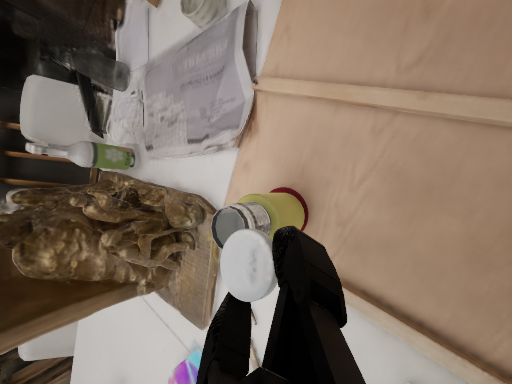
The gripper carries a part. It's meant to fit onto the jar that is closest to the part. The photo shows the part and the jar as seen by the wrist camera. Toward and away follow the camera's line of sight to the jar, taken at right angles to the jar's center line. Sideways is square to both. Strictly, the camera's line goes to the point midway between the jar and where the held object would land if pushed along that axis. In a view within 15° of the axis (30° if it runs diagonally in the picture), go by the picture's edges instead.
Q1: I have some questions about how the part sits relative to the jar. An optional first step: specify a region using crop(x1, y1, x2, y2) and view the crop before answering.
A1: crop(210, 150, 430, 370)
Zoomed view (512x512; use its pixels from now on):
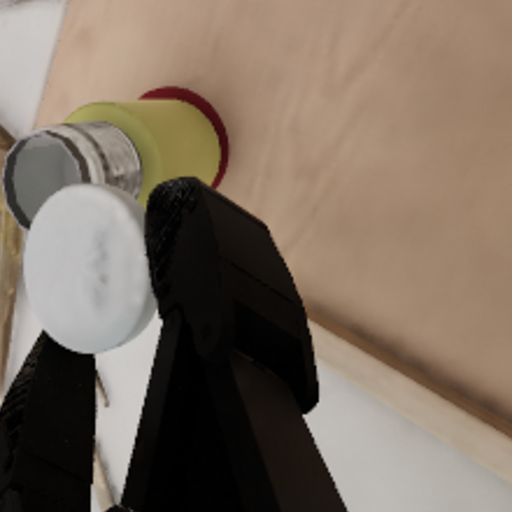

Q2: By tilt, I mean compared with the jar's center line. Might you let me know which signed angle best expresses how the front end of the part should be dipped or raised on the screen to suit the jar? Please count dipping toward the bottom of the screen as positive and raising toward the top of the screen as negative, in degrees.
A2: -13°

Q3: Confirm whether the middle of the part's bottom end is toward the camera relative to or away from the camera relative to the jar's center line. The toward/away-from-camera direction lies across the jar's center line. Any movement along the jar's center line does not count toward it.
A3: Toward

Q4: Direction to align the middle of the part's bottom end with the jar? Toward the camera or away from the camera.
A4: Away
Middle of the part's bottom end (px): (96, 262)
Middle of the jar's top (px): (40, 185)
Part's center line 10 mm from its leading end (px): (80, 264)
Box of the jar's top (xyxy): [1, 132, 83, 239]
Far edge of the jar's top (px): (4, 201)
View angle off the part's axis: 38°
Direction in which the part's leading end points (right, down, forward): [0.59, 0.19, 0.78]
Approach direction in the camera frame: [0.54, -0.01, 0.84]
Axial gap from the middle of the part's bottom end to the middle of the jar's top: 28 mm
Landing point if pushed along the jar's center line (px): (133, 242)
